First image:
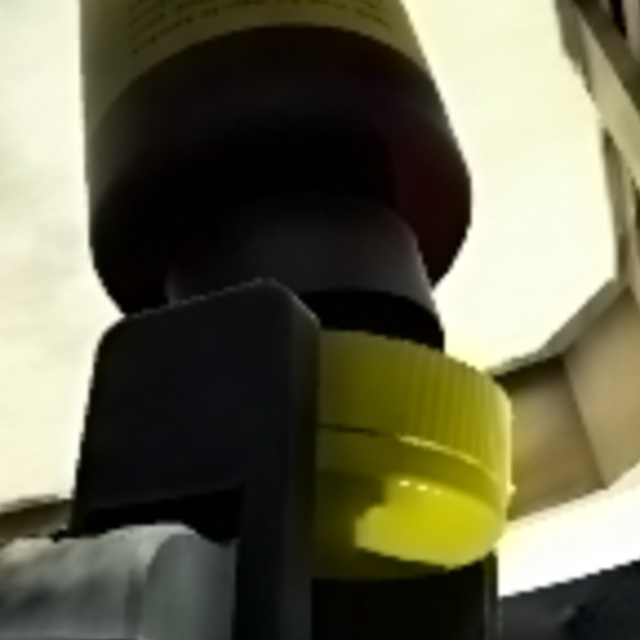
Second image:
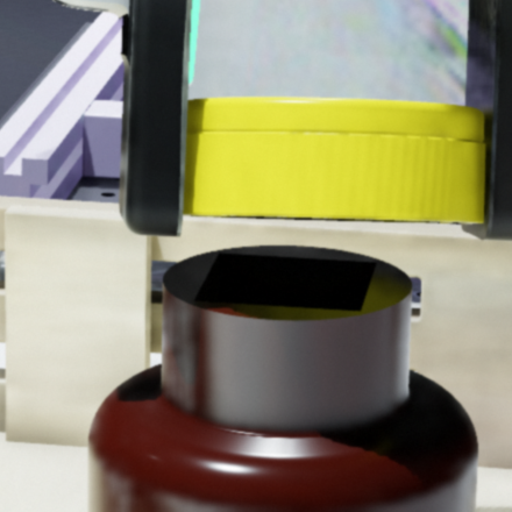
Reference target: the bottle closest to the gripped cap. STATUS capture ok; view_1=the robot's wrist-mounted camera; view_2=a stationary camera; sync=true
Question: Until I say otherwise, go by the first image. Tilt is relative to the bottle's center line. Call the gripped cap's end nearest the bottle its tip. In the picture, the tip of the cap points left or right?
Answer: right
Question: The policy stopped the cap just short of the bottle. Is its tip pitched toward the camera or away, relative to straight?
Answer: Its tip is pitched toward the camera.
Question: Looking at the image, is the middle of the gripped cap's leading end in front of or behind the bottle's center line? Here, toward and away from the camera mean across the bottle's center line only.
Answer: in front
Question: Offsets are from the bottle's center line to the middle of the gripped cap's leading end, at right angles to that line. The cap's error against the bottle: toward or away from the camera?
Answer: Toward
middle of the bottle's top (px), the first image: (314, 370)
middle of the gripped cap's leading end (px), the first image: (327, 411)
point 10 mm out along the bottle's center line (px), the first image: (329, 442)
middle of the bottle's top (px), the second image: (287, 281)
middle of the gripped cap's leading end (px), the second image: (328, 219)
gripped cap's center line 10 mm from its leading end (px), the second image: (330, 140)
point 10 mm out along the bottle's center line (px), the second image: (289, 206)
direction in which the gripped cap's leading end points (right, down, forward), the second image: [-0.03, 1.00, -0.02]
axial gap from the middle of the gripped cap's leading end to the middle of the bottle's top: 0.90 cm
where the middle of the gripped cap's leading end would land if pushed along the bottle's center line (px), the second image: (326, 286)
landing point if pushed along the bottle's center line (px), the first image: (312, 346)
